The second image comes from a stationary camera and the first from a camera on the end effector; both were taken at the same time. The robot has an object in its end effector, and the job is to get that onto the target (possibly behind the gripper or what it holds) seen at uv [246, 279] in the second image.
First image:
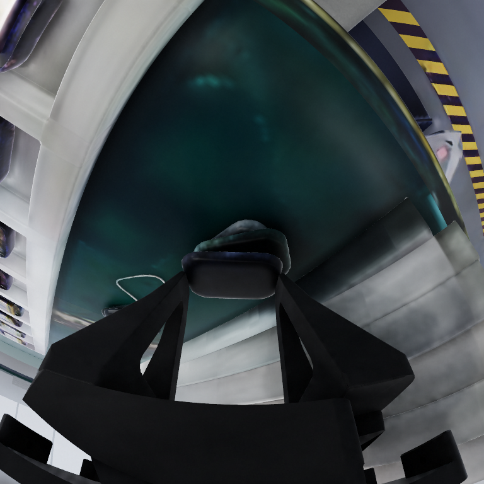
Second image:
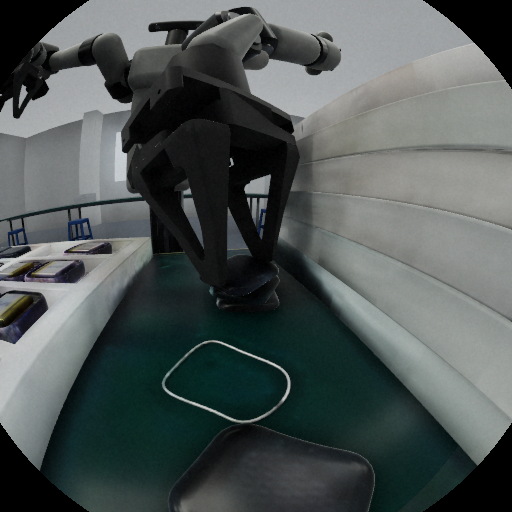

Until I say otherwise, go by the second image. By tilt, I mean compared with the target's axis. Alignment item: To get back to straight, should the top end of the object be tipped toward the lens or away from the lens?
The top end should be tipped 4° away from the lens.

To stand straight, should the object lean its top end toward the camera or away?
away

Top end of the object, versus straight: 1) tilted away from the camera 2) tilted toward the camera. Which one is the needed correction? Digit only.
1

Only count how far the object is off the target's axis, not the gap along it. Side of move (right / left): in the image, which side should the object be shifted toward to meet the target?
Right

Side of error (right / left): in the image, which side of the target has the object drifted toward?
Left

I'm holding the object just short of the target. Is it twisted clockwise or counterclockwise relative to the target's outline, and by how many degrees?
Clockwise, 15 degrees.

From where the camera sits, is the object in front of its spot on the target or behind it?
in front

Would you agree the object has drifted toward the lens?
Yes

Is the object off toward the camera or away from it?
toward
